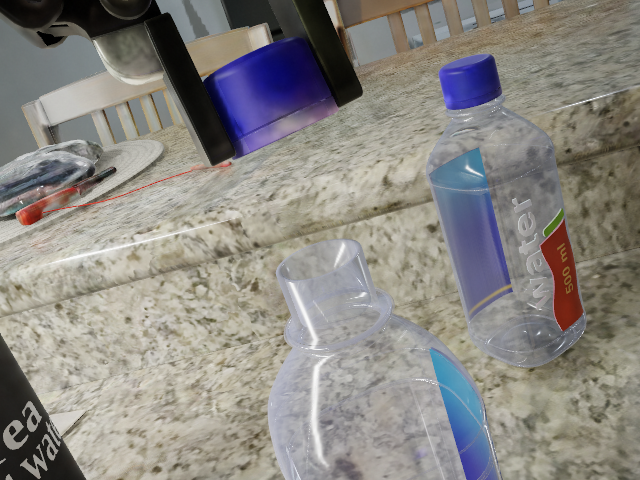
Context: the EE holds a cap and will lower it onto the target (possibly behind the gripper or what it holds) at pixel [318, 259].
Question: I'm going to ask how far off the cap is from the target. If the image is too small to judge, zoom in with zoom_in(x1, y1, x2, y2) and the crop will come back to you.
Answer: zoom_in(160, 10, 480, 330)
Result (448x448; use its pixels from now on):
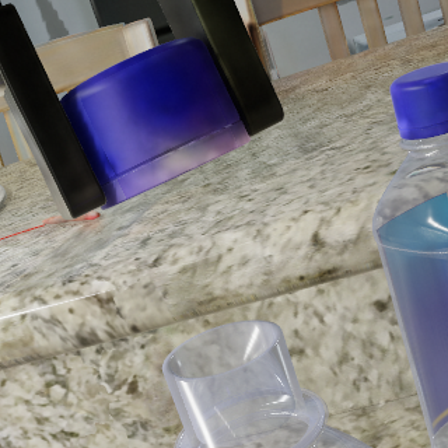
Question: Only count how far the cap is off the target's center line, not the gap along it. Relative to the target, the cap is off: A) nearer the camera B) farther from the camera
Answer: B
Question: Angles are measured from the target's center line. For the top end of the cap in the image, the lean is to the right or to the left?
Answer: left
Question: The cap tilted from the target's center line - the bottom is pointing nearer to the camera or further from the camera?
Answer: Nearer
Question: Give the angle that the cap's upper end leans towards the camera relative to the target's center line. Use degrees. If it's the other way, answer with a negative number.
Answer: -11
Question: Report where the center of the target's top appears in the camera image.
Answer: (221,348)
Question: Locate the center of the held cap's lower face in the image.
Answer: (176,175)
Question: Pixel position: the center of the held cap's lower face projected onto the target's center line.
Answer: (162,182)
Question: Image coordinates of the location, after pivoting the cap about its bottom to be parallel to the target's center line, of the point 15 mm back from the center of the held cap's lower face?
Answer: (149,98)
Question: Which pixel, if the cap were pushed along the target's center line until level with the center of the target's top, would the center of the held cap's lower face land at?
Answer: (234,341)
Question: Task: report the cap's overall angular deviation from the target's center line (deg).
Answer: 12
